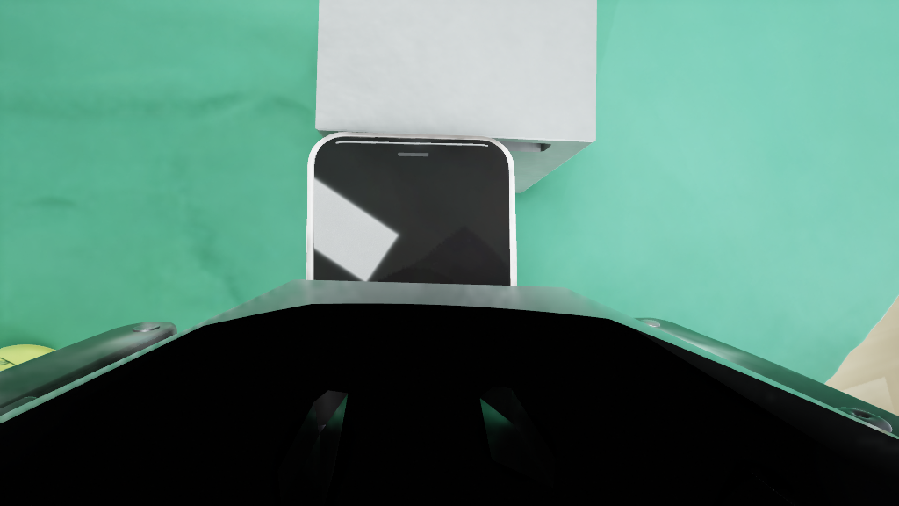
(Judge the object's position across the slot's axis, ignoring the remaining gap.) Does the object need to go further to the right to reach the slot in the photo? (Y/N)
Y
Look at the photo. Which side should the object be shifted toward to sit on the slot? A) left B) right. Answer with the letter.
B
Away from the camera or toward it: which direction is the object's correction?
Away from the camera.
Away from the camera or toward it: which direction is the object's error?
Toward the camera.
